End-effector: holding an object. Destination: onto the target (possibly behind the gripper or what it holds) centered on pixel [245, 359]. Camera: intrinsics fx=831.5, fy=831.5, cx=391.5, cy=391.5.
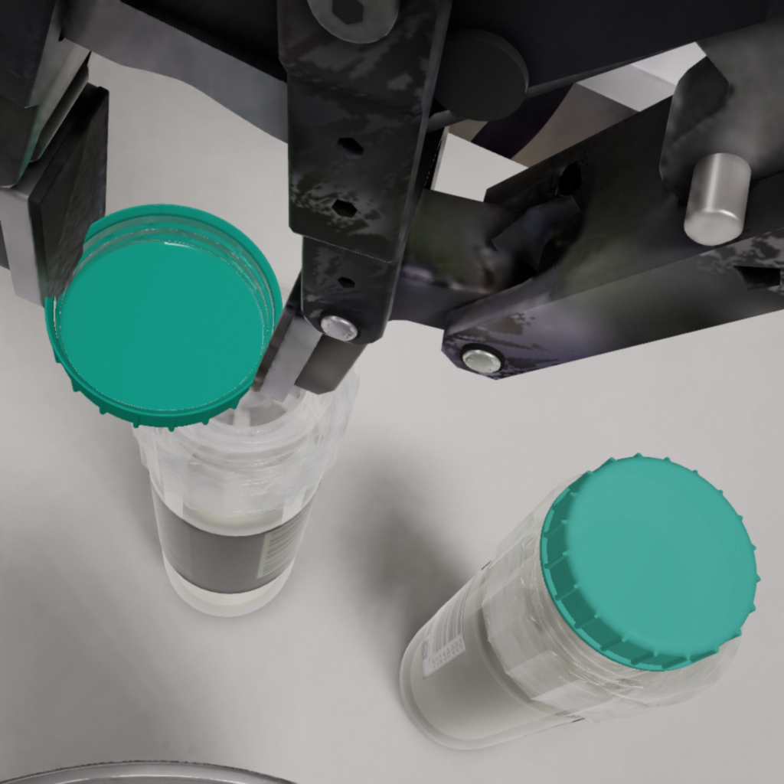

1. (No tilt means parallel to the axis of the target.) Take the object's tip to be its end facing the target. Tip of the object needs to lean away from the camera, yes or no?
No

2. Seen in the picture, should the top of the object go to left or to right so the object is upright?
left

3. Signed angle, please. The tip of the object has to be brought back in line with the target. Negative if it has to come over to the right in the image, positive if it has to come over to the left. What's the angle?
-6°

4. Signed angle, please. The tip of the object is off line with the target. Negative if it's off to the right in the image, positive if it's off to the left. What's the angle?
6°

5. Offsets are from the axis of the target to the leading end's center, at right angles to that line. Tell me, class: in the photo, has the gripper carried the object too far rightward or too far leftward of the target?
It has carried it too far leftward.

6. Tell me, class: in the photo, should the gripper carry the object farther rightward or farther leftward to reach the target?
It should carry it farther rightward.

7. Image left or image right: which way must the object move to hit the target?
Image right
